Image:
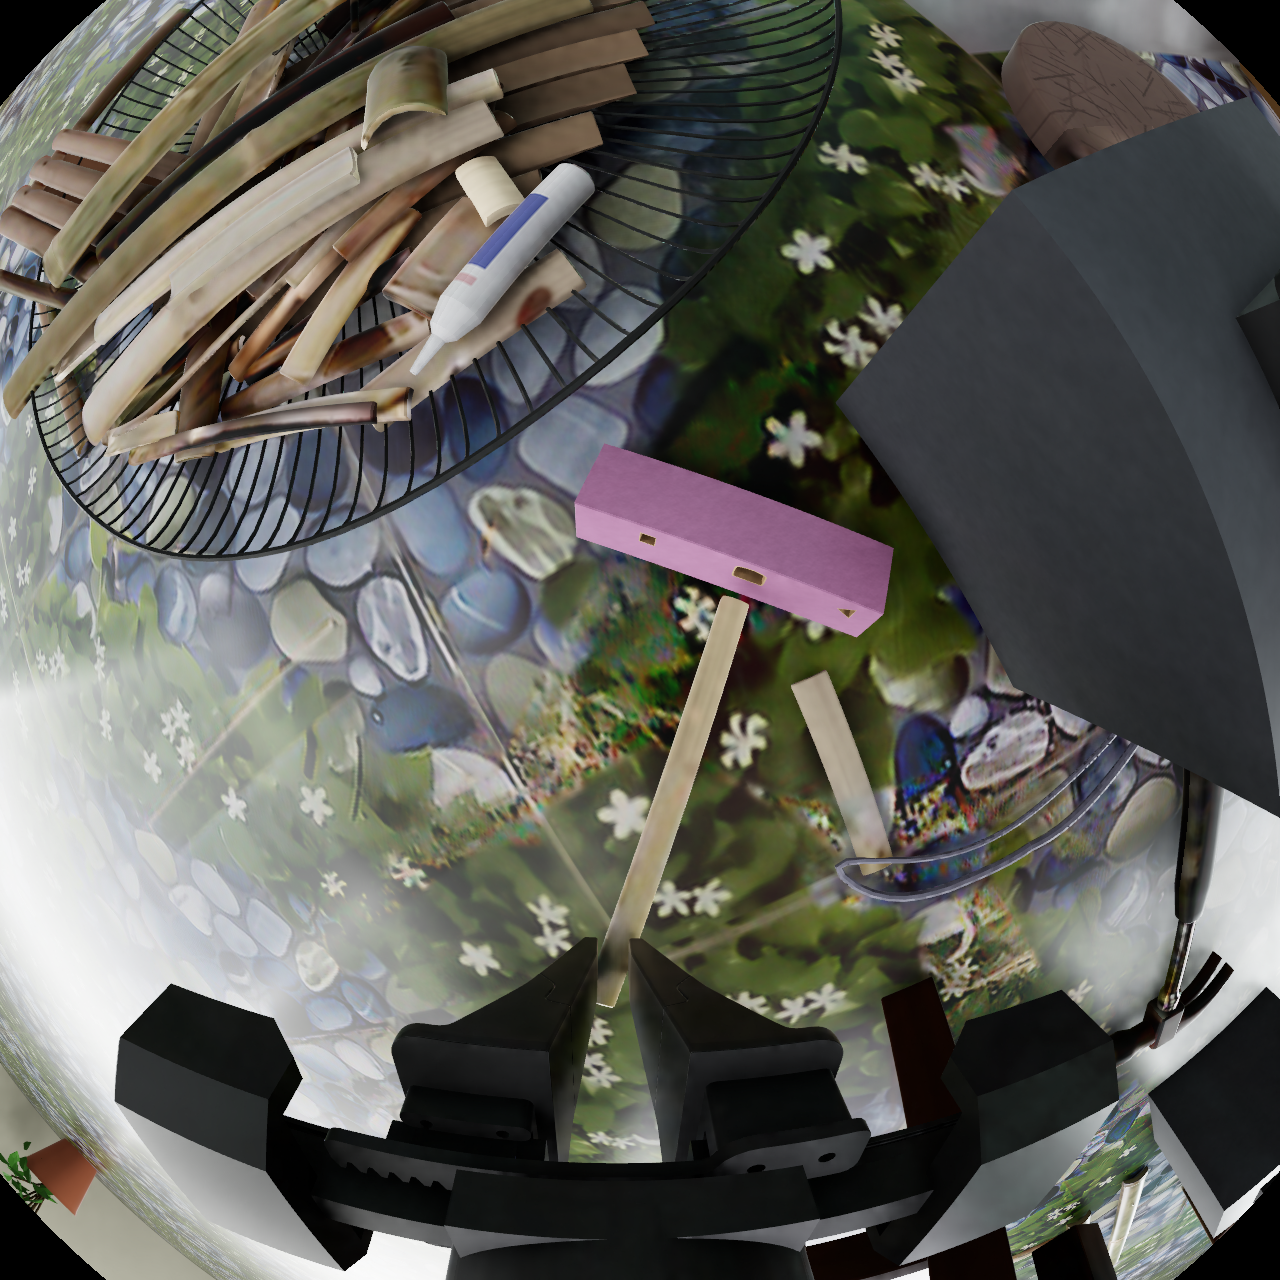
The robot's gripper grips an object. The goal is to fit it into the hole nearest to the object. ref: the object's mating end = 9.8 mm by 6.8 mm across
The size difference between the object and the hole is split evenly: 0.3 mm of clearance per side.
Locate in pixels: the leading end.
[735, 601]
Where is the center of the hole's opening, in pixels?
[749, 575]
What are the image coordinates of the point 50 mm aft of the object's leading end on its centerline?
[691, 739]
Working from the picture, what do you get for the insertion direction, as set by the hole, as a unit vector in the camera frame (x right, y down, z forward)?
[0.33, -0.88, 0.35]
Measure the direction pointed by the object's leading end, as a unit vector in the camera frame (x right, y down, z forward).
[0.33, -0.88, 0.35]
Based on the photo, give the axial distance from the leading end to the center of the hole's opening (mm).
7.9 mm
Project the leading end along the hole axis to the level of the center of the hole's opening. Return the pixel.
[741, 581]
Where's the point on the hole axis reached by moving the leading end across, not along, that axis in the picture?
[743, 595]
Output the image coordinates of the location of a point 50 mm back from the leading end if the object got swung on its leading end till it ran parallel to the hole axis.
[690, 739]
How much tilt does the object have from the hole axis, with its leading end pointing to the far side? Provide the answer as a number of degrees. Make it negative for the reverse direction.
0
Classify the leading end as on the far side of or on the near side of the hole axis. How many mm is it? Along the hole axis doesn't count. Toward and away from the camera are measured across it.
Far side, 6.0 mm
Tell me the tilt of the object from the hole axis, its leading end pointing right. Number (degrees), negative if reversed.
0
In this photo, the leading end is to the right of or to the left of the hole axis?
Left
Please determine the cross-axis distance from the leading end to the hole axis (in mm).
6.4 mm
